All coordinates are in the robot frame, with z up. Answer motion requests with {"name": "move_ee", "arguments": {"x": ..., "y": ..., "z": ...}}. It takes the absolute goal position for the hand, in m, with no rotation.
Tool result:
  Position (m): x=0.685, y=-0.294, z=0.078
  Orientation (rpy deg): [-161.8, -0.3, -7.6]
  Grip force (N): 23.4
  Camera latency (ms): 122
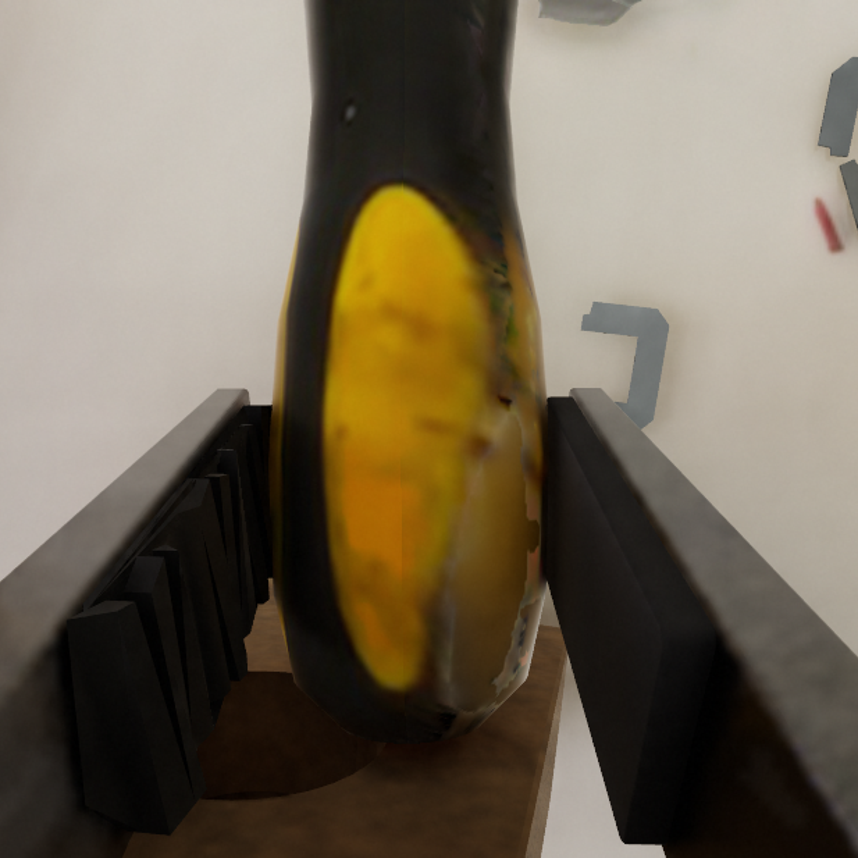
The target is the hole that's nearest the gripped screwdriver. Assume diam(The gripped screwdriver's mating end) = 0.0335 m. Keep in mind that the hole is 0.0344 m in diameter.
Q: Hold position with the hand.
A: {"name": "move_ee", "arguments": {"x": 0.685, "y": -0.294, "z": 0.078}}
